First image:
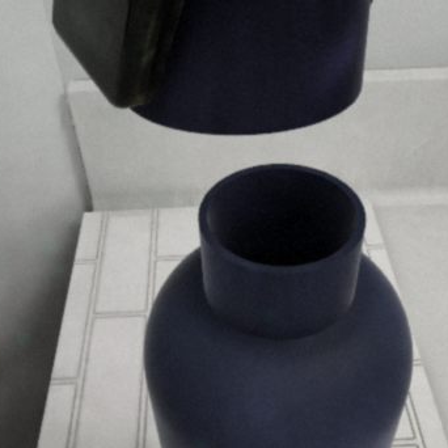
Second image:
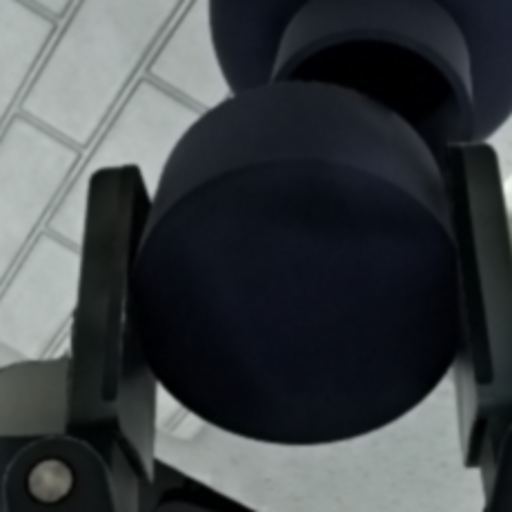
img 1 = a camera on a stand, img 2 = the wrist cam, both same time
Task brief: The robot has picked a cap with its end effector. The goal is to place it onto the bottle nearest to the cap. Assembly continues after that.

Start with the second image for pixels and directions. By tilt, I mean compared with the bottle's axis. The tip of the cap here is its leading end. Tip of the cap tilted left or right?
Left
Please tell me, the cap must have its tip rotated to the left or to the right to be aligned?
To the right.
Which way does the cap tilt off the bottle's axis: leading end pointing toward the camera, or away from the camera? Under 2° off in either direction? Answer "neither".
Away
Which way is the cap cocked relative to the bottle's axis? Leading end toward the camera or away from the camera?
Away
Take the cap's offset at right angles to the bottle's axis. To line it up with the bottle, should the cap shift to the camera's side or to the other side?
the other side
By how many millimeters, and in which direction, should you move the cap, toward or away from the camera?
1.8 mm away from the camera
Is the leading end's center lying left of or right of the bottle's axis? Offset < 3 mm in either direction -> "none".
Left
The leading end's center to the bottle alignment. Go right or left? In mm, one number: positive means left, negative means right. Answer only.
-8.5
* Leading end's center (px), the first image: [240, 87]
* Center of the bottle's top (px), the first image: [281, 213]
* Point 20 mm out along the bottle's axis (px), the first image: [284, 135]
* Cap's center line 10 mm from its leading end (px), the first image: [239, 30]
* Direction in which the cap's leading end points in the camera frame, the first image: [0.03, 0.81, 0.59]
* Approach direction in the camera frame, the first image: [0.03, 0.71, 0.71]
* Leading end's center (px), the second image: [301, 215]
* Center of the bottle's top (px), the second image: [368, 124]
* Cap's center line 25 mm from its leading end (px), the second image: [298, 308]
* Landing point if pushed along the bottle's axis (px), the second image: [320, 108]
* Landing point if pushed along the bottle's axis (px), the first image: [243, 222]
